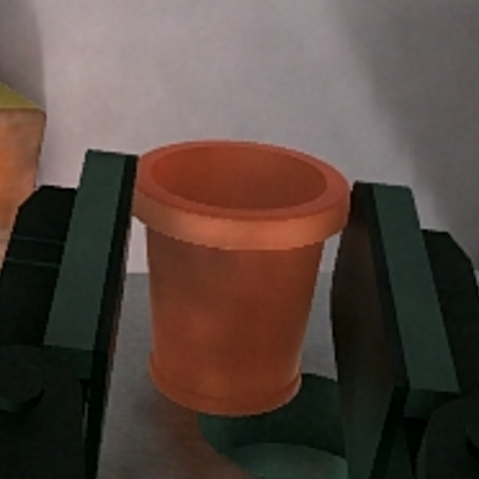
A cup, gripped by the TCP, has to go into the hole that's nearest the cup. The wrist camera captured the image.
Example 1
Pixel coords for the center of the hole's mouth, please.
(298, 423)

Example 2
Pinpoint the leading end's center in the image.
(224, 375)

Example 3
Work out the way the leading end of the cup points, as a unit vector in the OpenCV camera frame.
[-0.05, 0.97, 0.22]

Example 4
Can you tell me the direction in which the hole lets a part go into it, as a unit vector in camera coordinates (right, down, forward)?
[-0.06, 0.98, 0.21]

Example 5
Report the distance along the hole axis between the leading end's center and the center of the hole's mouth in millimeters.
1.9 mm

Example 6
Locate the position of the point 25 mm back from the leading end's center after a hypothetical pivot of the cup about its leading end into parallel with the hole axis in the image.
(238, 206)

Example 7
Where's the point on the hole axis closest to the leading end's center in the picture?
(300, 410)

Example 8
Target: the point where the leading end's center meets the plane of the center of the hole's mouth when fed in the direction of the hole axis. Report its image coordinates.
(223, 387)

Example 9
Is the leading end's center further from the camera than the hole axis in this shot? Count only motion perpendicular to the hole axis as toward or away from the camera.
yes
